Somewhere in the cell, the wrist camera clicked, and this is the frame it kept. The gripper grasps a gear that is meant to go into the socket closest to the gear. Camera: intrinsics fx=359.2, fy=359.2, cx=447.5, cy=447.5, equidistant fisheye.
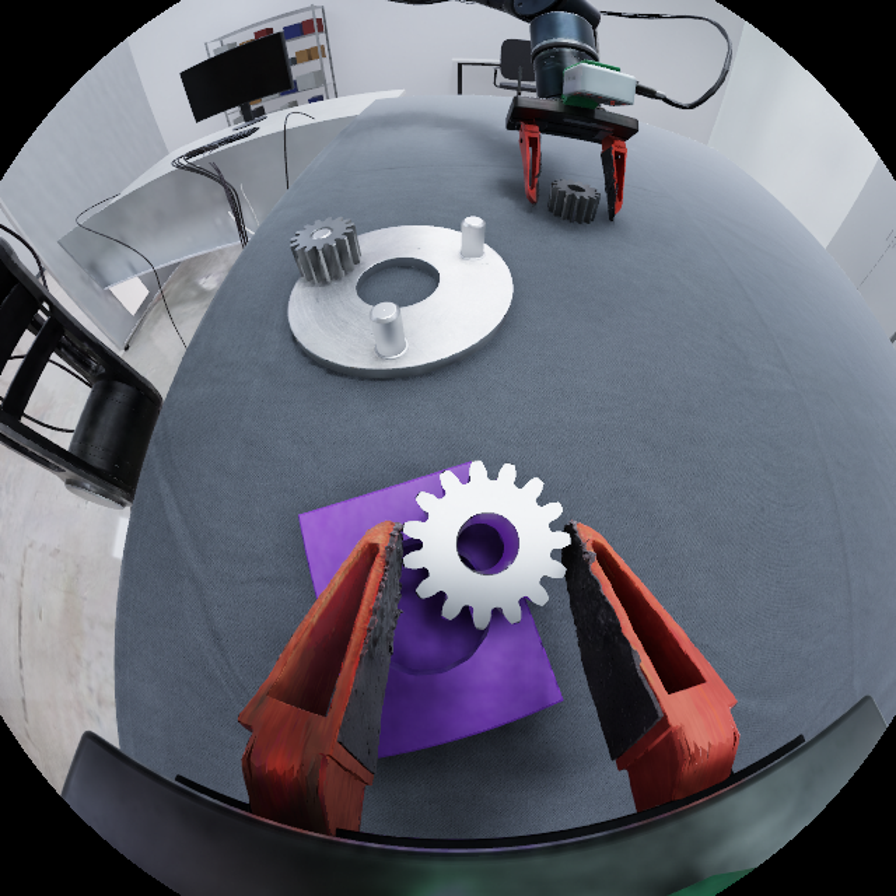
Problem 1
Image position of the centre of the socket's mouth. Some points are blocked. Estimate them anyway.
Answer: (420, 606)
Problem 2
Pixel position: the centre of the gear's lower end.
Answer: (480, 547)
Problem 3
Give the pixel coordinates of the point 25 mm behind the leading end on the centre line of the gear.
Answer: (487, 543)
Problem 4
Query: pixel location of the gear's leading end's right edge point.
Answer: (546, 544)
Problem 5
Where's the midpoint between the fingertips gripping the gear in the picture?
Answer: (483, 541)
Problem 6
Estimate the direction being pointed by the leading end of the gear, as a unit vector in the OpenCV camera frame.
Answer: [0.01, 0.30, 0.95]
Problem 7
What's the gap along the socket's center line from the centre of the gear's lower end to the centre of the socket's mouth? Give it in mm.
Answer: Hard to tell when looking along the axis: probably 0 to 8 mm. A look from the side would help.
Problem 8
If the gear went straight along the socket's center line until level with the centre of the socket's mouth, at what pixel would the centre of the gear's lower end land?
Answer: (478, 550)
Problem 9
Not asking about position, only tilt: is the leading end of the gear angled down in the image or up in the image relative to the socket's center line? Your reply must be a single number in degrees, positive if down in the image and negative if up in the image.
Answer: -8
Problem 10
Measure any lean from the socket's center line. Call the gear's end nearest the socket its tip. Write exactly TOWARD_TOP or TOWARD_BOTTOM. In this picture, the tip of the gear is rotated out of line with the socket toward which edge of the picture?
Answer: TOWARD_TOP
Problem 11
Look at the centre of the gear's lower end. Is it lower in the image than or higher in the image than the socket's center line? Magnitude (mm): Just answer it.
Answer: Higher, 18.7 mm
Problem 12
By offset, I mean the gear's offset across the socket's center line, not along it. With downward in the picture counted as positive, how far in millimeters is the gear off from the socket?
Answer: -18.7 mm
